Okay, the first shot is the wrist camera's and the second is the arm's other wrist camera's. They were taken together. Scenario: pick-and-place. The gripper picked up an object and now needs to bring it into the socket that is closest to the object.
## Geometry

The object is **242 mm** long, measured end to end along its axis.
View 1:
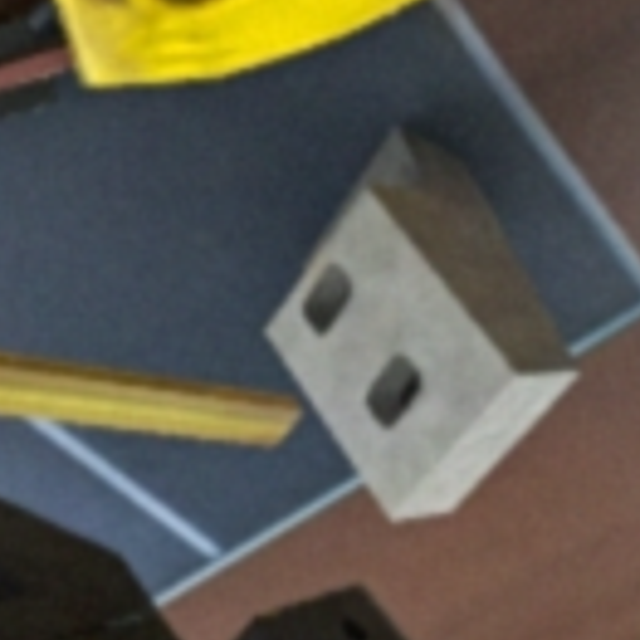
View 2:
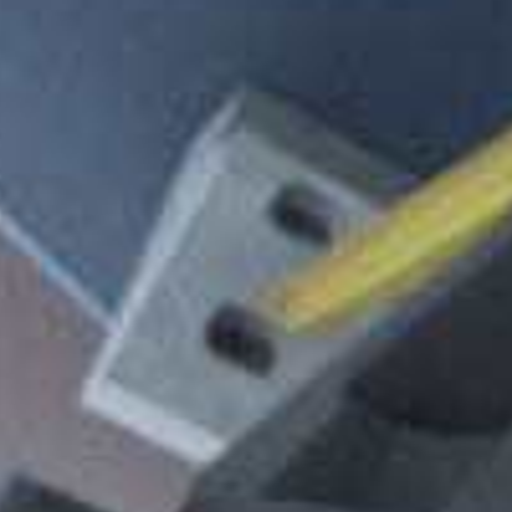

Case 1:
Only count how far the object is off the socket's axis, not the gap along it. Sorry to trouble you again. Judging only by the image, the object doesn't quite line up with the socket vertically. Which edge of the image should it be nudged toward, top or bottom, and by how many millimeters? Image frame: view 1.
Top, 4.4 mm
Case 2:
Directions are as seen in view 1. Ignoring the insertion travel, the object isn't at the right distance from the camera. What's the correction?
Move it farther from the camera.
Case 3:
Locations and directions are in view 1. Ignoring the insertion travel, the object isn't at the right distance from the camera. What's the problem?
It's too close to the camera.
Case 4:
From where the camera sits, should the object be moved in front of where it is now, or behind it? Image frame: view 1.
behind
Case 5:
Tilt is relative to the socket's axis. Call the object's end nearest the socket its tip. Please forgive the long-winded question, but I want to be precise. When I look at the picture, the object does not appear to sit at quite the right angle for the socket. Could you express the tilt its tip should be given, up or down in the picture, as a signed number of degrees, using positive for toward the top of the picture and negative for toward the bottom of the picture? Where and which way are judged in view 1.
+8.6°
